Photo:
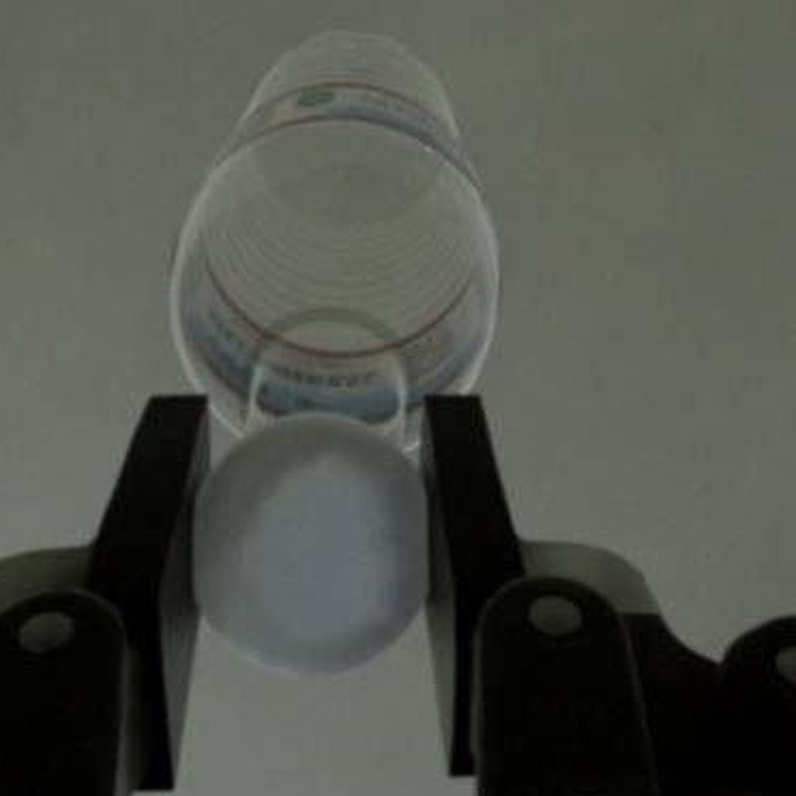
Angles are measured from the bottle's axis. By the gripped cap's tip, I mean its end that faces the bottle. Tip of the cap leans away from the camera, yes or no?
Yes

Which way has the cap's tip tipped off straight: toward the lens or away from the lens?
Away from the lens, by 27°.

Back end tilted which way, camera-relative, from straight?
Toward the camera.
